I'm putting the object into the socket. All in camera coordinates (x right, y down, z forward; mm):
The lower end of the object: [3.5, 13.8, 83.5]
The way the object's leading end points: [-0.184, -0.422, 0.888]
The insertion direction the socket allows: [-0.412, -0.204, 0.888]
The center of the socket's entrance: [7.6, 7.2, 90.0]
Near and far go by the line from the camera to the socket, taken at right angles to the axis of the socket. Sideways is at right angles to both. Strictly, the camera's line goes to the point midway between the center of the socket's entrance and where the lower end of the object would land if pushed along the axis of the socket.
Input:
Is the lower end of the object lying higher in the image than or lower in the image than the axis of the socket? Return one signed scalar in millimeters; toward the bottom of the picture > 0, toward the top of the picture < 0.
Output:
8.2

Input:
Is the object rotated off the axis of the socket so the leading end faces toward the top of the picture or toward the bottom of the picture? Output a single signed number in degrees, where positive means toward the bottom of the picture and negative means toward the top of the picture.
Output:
-18

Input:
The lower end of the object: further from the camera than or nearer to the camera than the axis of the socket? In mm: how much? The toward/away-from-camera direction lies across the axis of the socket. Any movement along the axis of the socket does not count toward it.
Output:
2.5 mm nearer

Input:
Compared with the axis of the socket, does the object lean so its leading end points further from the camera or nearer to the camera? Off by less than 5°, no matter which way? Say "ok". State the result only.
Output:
ok
